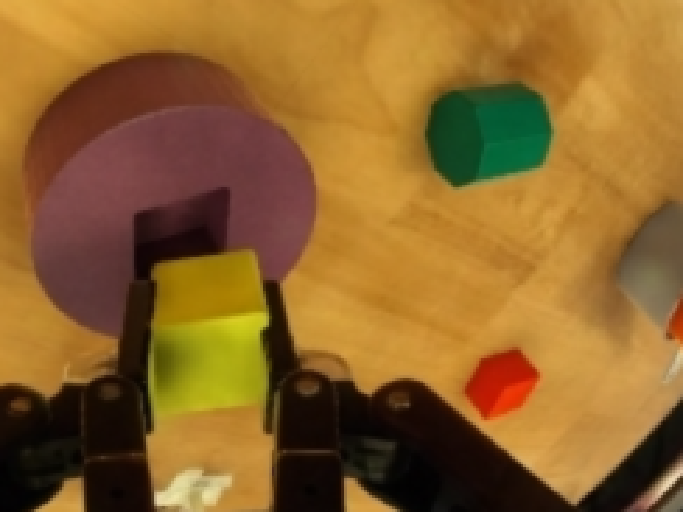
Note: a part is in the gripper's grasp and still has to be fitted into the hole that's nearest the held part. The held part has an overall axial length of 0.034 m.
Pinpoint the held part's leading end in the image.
(203,298)

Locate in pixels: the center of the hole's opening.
(181,239)

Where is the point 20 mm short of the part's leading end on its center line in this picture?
(205,336)

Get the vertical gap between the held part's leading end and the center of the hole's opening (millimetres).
22.7

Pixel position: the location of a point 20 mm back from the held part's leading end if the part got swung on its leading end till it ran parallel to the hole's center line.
(225,347)

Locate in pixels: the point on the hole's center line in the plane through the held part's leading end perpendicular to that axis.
(203,287)

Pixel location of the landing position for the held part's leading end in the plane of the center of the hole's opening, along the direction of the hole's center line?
(181,250)

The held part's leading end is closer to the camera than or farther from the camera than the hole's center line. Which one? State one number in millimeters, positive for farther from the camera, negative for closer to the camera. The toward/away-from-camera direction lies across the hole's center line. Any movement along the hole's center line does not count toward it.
+4.4

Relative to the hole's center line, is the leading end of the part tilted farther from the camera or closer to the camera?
farther

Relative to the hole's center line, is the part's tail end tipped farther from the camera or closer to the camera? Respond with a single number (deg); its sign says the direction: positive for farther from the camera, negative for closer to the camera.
-19

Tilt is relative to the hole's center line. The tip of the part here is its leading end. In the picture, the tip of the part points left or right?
right

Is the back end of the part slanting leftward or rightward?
It slants leftward.
